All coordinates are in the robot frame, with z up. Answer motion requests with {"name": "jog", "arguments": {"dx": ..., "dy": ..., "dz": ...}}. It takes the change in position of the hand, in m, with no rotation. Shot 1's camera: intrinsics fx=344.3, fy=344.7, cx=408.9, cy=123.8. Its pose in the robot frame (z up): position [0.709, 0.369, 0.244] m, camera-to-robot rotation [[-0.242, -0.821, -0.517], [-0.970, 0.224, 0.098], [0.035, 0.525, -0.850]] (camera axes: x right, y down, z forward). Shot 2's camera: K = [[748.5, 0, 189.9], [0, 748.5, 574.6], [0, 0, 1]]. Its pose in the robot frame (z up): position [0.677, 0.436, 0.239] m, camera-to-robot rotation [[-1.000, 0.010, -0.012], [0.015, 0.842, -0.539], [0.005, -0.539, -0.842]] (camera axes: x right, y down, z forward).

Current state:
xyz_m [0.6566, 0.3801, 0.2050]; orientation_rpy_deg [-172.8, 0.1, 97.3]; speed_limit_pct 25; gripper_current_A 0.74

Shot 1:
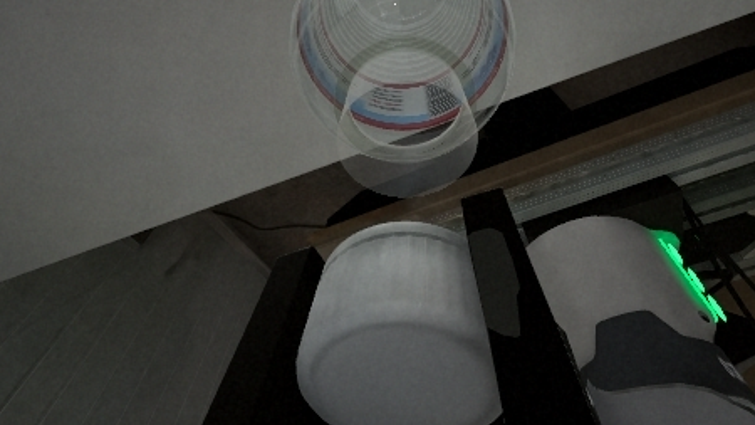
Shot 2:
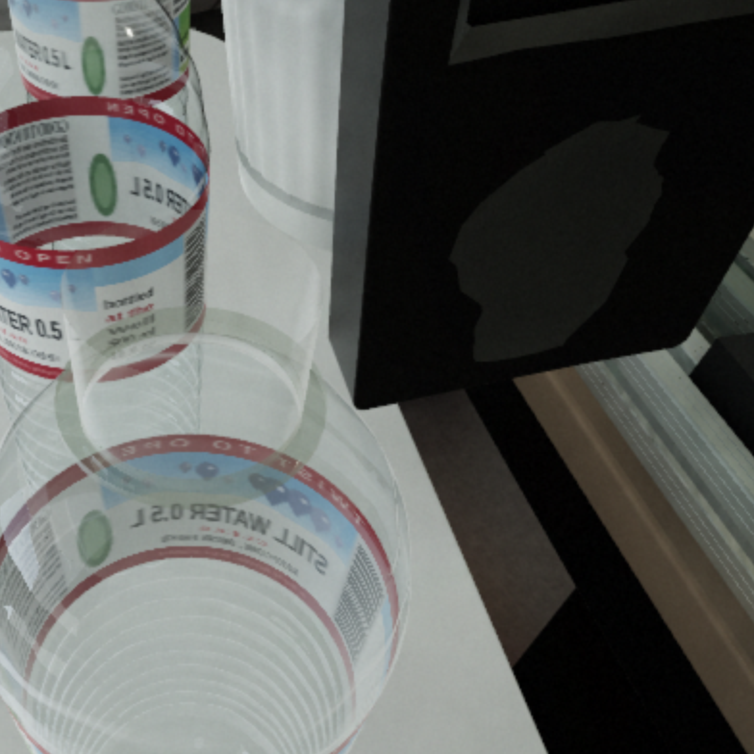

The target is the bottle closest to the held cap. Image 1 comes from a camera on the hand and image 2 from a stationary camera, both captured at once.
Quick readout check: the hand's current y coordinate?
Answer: 0.3801
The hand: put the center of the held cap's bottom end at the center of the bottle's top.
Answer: {"name": "jog", "arguments": {"dx": 0.0172, "dy": -0.0048, "dz": -0.0293}}
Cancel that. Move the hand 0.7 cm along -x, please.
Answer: {"name": "jog", "arguments": {"dx": -0.0070, "dy": 0.0000, "dz": 0.0000}}
